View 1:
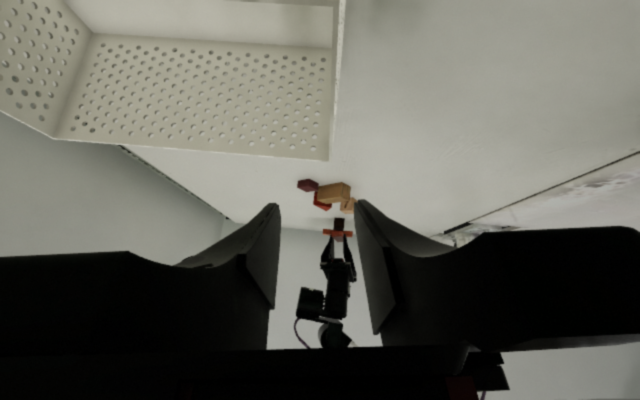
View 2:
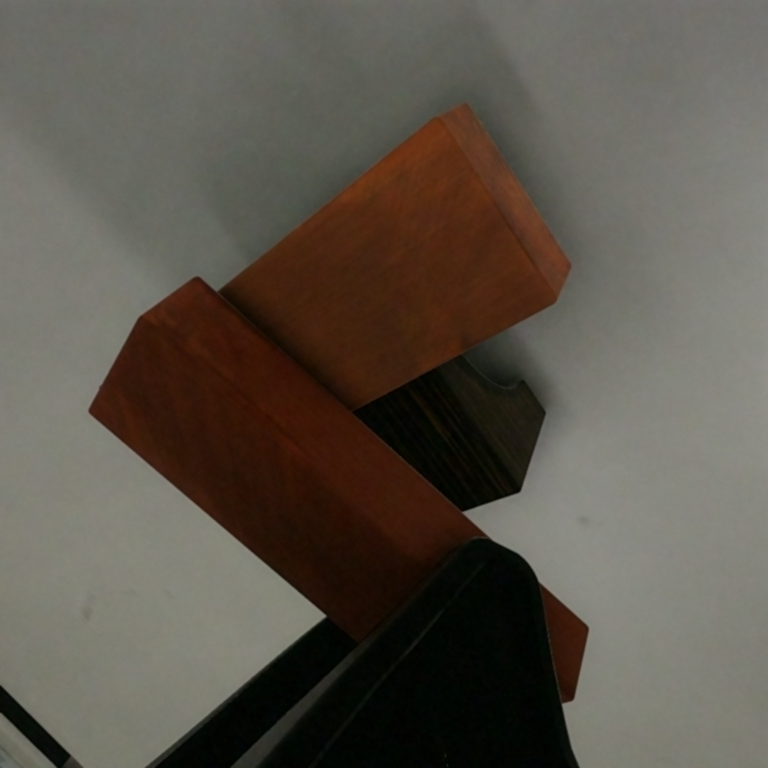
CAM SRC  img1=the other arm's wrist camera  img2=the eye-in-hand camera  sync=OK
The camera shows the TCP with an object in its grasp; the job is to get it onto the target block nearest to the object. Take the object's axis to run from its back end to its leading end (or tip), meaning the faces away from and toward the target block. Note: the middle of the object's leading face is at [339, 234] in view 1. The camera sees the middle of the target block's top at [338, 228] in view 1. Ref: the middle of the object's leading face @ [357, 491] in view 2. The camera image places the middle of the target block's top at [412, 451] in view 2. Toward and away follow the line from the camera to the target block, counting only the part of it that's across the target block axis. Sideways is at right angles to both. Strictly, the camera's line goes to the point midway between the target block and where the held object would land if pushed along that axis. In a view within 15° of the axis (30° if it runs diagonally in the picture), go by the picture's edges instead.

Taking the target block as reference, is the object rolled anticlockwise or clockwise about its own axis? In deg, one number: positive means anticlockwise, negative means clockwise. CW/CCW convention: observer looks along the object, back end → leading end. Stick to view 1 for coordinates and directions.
13
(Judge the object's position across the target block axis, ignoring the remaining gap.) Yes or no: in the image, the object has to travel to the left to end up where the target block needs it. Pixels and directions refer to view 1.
Yes
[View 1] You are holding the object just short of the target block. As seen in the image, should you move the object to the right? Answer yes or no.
No
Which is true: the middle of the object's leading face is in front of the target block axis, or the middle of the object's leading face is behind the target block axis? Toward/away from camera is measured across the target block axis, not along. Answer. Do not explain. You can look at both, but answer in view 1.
Behind
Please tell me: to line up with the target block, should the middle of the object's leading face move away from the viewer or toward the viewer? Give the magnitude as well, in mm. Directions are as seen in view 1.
4 mm toward
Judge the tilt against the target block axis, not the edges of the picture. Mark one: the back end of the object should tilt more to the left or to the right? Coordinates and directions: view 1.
left
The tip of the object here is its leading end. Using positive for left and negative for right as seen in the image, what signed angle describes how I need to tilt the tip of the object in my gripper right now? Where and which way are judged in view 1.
-5°
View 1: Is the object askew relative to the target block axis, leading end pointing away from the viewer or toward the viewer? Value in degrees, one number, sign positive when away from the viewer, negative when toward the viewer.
2
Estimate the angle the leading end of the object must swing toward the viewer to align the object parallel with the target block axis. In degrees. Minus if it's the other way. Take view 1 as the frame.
2
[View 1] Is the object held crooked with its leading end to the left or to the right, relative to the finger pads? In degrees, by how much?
Can't tell exactly from this view: probably between 20 degrees left and 27 degrees right. A closer look or another angle would help.
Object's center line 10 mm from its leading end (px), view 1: [339, 237]
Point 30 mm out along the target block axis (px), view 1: [337, 239]
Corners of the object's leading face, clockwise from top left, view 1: [331, 231], [341, 230], [346, 237], [337, 237]
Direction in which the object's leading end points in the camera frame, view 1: [0.01, -0.95, 0.32]
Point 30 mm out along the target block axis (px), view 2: [351, 557]
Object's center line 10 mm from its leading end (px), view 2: [331, 531]
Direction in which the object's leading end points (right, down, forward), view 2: [0.40, -0.55, 0.73]
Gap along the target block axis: 15 mm
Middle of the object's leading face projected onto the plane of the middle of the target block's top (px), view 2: [387, 443]
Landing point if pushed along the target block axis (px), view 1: [339, 229]
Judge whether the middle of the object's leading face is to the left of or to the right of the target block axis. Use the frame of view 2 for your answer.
Left
